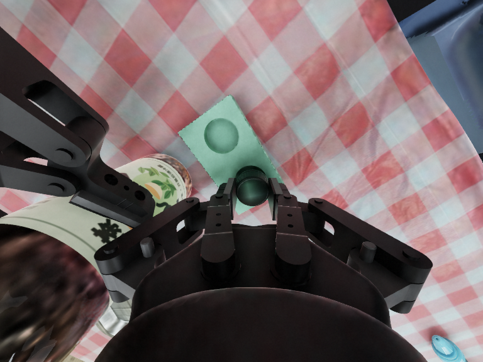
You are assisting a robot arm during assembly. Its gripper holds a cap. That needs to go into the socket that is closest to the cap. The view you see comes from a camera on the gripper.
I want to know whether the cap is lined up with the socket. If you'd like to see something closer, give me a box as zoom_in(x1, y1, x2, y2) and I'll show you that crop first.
zoom_in(200, 130, 300, 230)
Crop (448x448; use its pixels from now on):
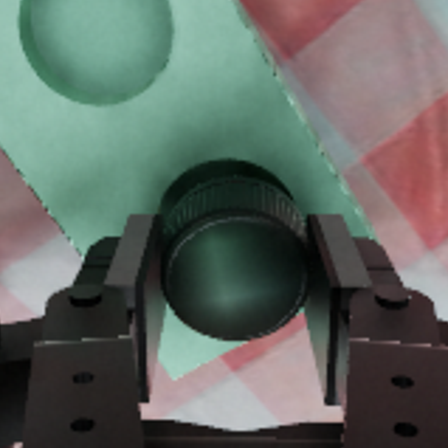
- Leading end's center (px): [235, 240]
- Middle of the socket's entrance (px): [227, 227]
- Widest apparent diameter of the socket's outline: 143 px
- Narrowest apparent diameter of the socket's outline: 132 px
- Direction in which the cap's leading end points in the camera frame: [0.05, -0.43, 0.90]
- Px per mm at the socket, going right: 4.7
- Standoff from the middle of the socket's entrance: 3.0 mm
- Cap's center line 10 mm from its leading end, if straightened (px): [235, 260]
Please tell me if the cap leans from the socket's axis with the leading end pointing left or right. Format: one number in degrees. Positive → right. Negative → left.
0
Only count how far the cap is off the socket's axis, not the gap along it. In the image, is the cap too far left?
No
